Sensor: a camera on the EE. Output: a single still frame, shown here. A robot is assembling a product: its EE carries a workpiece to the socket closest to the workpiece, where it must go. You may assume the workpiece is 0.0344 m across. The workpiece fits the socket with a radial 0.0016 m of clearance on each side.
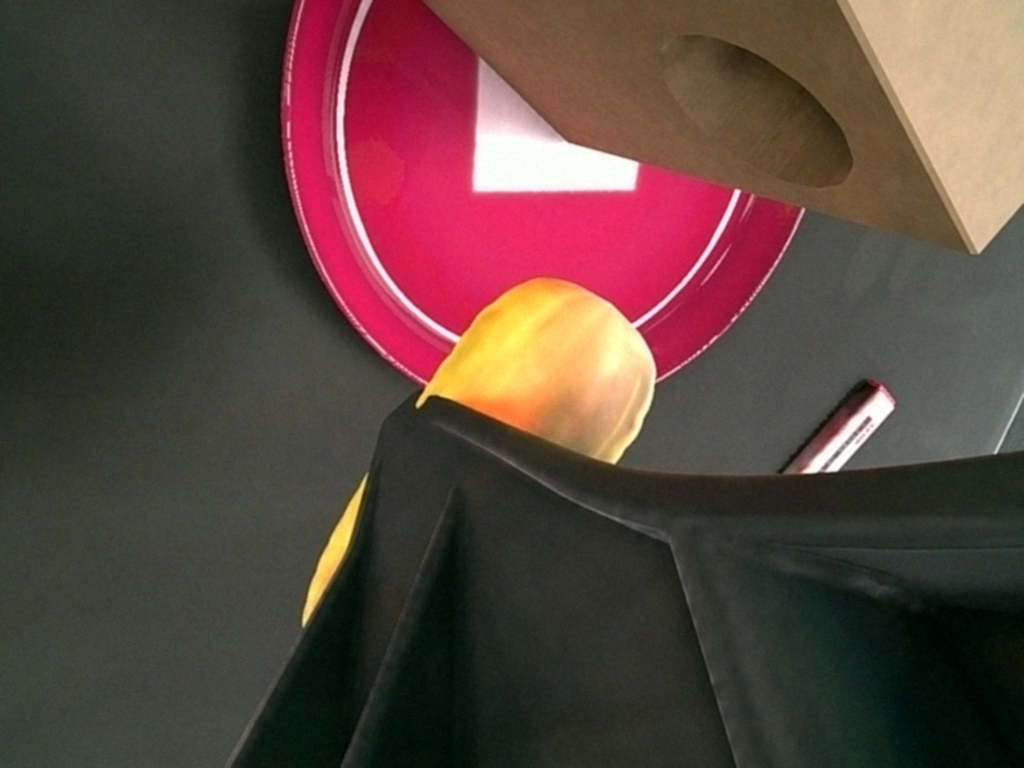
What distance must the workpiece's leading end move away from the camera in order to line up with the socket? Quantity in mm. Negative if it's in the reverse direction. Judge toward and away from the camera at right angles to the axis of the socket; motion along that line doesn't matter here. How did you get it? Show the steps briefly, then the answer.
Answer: Leading end at (610, 303), socket at (750, 117)
Gap along the axis ≈ 38.5 mm
Pushed straight in, it lands at (760, 106)
Its miss has a component of 15.1 px nearer to the camera
Scale that way ≈ 2.65 px/mm
Offset = 15.1 / 2.65 = 5.7 mm
Answer: +5.7
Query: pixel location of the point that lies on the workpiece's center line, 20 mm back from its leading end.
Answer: (538, 396)
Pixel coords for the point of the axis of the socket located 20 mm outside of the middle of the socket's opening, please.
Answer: (674, 216)
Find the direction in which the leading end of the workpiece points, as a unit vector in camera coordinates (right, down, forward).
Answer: [0.60, -0.79, -0.16]
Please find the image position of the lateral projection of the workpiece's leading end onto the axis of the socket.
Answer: (607, 303)
